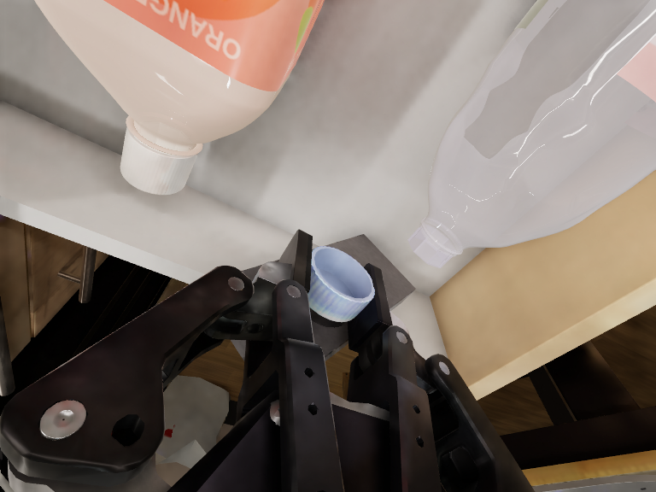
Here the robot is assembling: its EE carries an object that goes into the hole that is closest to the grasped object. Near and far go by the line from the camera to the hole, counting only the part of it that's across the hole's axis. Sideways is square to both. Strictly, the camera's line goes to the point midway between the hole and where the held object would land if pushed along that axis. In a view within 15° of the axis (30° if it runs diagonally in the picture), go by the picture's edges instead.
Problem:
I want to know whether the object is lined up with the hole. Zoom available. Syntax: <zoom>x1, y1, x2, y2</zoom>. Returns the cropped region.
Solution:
<zoom>230, 240, 390, 400</zoom>
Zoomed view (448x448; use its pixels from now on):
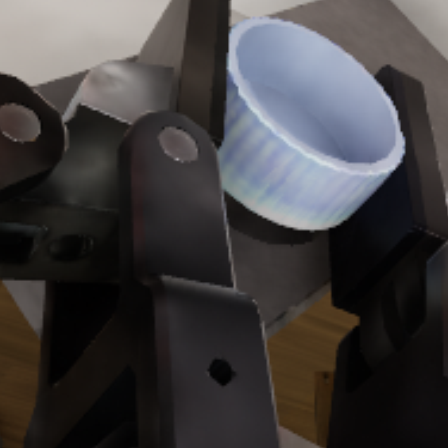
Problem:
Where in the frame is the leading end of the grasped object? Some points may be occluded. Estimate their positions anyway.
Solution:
[270, 150]
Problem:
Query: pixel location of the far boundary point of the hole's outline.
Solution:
[295, 118]
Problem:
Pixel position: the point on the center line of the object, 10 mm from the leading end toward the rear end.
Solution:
[303, 107]
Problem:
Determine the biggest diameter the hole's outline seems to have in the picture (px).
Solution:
187
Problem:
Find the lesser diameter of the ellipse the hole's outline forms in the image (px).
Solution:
124
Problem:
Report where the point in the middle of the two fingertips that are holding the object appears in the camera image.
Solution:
[283, 62]
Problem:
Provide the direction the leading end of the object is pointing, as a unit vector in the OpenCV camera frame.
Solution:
[-0.51, 0.72, 0.47]
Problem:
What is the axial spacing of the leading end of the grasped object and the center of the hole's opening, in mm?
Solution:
15.9
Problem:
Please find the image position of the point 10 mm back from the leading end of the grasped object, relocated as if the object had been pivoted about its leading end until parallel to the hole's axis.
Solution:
[301, 111]
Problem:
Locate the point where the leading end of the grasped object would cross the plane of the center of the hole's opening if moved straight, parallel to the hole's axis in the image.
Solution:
[225, 205]
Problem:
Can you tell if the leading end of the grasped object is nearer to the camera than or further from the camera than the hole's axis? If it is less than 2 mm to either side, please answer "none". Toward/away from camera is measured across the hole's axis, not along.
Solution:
Nearer
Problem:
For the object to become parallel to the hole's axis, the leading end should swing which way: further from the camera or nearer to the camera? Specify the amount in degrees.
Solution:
6° further
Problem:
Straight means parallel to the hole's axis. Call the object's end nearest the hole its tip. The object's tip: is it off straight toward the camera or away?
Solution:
Toward, by 6°.
